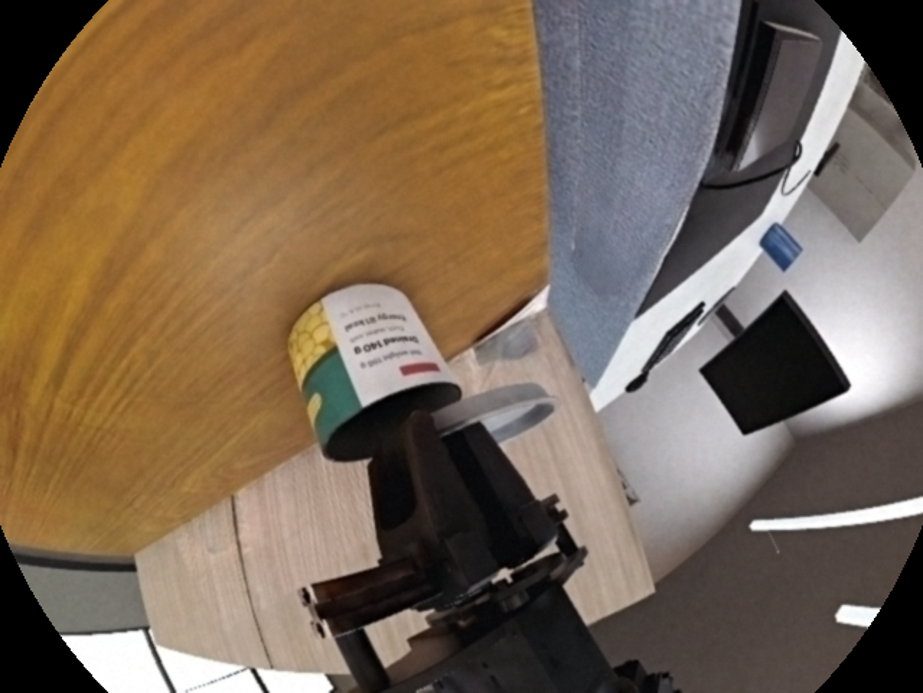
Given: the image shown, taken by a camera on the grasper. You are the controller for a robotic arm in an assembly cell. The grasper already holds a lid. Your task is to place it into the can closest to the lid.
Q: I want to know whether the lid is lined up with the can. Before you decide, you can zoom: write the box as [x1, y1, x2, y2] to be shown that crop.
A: [100, 110, 570, 580]
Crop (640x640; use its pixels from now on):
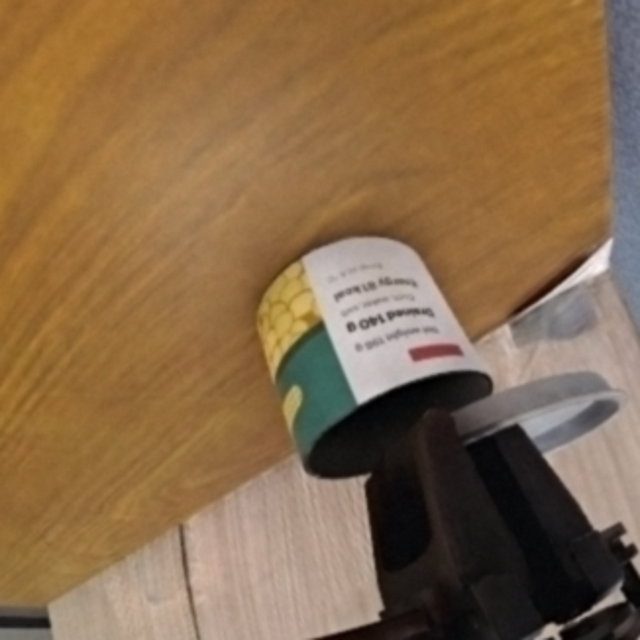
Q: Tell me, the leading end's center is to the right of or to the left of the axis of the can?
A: Right
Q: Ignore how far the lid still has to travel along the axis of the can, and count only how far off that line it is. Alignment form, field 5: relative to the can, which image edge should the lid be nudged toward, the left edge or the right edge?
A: Left edge
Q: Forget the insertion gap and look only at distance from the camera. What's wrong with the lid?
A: Too close to the camera.
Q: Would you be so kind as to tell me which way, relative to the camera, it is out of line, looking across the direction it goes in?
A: Toward the camera
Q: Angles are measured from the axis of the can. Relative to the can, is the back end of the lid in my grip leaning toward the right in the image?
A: No
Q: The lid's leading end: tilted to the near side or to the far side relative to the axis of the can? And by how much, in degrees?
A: 1° to the near side
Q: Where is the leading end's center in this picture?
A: (508, 421)
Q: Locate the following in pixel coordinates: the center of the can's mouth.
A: (401, 432)
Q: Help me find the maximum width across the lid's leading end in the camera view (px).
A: 209
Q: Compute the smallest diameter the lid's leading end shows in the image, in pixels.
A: 51
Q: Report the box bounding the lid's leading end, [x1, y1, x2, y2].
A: [408, 371, 604, 459]
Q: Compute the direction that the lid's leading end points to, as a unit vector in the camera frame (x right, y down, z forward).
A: [-0.33, -0.84, 0.43]
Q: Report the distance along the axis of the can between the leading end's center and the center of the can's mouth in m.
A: 0.0152 m
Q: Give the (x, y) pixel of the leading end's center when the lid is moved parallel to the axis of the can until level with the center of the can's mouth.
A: (483, 378)
